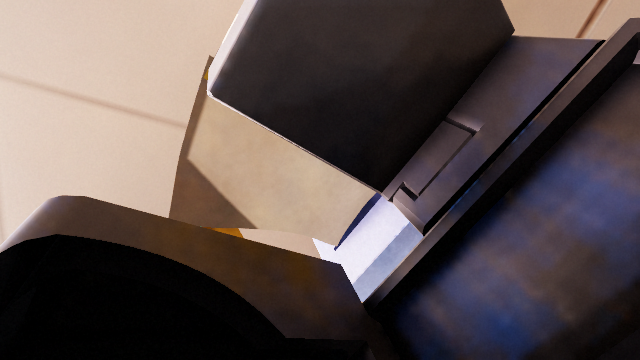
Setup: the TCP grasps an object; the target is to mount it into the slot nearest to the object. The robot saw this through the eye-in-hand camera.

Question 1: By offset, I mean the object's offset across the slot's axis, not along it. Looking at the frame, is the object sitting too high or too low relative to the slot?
Too high
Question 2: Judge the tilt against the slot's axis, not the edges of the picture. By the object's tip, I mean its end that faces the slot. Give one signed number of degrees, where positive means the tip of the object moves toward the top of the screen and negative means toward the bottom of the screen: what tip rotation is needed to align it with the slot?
-2
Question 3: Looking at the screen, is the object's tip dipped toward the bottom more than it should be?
No
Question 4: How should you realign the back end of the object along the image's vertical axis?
Tilt it up
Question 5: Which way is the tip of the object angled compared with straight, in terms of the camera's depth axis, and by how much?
Away from the camera, 8°
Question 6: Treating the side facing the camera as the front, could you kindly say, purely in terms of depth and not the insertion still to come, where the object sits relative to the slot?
In front of it
